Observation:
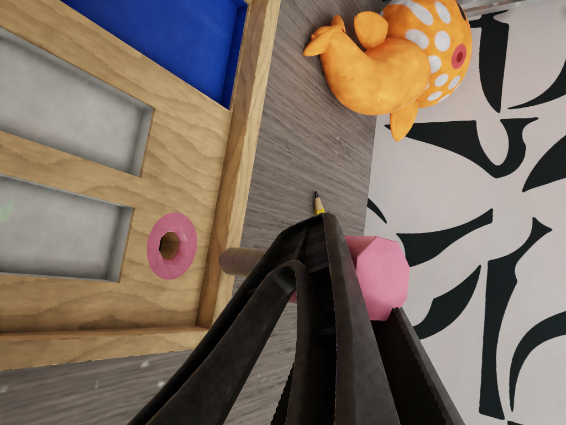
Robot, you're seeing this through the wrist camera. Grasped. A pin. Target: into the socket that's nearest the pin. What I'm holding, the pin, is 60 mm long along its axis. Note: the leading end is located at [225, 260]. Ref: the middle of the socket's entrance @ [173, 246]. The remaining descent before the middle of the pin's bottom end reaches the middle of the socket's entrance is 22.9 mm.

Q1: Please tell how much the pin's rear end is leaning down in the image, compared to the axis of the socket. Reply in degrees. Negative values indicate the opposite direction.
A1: -1
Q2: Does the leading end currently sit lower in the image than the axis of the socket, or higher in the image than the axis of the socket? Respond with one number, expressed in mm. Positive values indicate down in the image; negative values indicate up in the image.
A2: +2.1
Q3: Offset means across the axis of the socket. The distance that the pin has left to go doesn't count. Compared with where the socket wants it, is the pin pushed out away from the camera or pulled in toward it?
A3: Pulled in
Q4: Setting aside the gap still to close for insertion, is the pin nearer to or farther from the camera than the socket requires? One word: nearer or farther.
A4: nearer
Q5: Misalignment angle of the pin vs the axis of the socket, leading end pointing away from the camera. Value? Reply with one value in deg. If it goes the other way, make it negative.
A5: +23
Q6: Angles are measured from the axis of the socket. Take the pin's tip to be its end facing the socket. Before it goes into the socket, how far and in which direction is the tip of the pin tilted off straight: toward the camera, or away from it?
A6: 23° away from the camera
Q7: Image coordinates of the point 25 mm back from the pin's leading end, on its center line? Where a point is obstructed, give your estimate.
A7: [274, 266]
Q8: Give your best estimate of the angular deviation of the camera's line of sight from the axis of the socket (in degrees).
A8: 45
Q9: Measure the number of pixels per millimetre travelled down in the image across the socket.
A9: 3.1
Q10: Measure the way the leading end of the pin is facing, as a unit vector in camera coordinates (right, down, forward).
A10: [-0.59, 0.03, 0.81]
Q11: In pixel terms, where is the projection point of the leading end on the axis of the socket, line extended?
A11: [228, 253]
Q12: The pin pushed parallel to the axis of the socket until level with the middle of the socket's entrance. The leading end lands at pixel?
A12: [170, 252]
